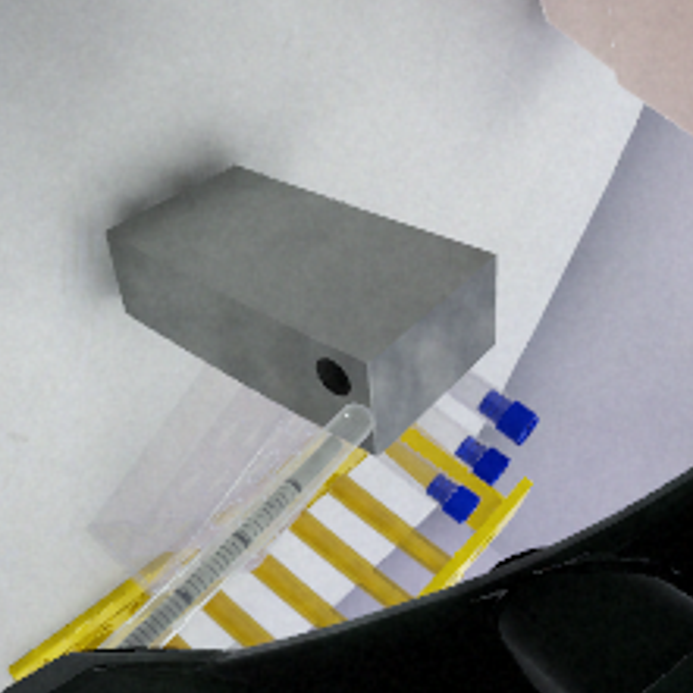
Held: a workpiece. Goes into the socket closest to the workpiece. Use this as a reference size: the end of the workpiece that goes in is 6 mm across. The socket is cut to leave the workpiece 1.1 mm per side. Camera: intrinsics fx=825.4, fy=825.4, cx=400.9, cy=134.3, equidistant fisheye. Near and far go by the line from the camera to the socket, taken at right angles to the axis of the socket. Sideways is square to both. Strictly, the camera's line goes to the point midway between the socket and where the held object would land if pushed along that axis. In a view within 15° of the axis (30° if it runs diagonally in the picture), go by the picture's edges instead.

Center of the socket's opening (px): [333, 377]
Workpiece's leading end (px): [364, 412]
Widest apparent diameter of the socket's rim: 46 px
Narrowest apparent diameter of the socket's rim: 24 px
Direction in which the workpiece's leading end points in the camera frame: [0.54, -0.39, 0.75]
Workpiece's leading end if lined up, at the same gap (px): [315, 391]
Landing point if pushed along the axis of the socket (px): [381, 397]
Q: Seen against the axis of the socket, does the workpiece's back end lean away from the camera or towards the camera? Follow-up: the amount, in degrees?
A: 1° towards
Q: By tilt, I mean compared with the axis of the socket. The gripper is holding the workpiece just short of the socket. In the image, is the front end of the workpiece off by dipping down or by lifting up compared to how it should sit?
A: up
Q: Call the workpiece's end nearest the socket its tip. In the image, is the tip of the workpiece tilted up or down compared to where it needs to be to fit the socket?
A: up
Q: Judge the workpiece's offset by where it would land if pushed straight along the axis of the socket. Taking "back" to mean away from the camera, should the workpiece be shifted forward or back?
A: back
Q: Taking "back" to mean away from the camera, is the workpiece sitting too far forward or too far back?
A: too far forward
